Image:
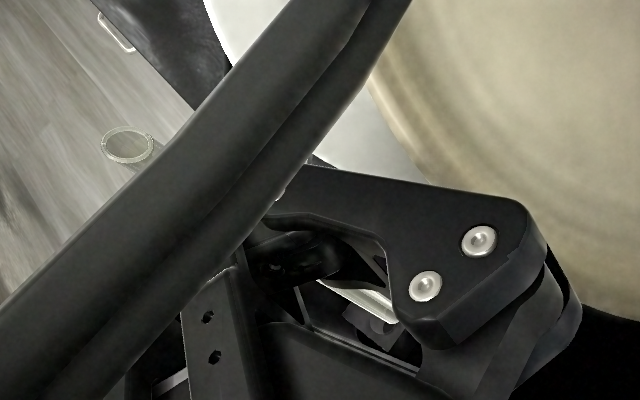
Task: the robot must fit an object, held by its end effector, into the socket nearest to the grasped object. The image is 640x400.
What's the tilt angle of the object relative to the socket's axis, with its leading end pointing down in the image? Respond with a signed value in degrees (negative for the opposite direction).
-1

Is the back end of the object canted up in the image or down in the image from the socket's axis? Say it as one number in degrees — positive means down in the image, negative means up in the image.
1

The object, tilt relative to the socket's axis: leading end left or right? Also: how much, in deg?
0°

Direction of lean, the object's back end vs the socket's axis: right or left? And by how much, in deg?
0°

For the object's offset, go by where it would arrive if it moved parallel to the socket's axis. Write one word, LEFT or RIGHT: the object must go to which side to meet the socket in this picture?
LEFT

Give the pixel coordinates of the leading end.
[392, 314]

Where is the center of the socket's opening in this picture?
[383, 320]

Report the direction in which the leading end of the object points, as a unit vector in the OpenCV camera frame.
[0.41, 0.35, 0.84]

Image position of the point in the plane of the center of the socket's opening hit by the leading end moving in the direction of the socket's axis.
[397, 317]
